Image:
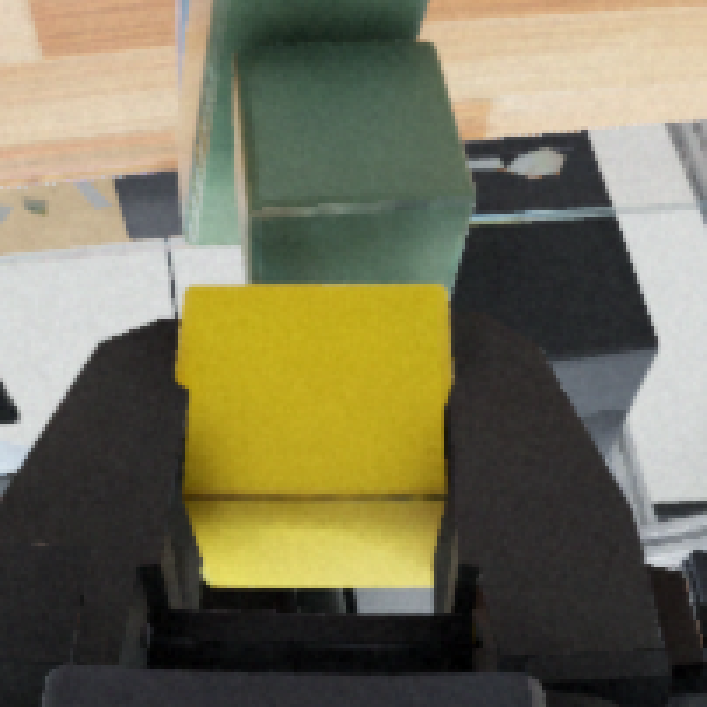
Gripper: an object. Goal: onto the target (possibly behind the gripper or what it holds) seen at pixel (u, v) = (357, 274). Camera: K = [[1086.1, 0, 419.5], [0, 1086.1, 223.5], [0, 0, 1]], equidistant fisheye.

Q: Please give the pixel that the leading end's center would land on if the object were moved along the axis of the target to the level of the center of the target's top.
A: [309, 265]
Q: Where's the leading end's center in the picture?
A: [321, 347]
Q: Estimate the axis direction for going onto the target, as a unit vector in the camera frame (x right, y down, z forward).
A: [-0.17, -0.80, 0.58]
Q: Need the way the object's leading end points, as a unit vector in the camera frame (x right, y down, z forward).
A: [-0.03, -0.79, 0.61]
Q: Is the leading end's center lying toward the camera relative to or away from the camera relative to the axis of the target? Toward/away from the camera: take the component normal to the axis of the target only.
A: Toward
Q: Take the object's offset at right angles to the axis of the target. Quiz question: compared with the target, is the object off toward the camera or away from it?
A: Toward it
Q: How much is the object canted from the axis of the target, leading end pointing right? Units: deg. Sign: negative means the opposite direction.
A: +8
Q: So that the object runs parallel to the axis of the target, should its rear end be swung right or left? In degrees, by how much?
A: Right, 8°
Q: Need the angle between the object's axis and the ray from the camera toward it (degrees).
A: 59°
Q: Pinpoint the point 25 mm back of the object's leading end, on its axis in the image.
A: [317, 539]
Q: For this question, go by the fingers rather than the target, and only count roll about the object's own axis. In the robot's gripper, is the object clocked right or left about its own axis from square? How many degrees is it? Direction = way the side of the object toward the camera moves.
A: Left, 2°
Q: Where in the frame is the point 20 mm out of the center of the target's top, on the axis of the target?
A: [379, 408]
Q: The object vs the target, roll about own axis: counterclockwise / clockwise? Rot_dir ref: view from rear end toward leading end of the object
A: Counterclockwise
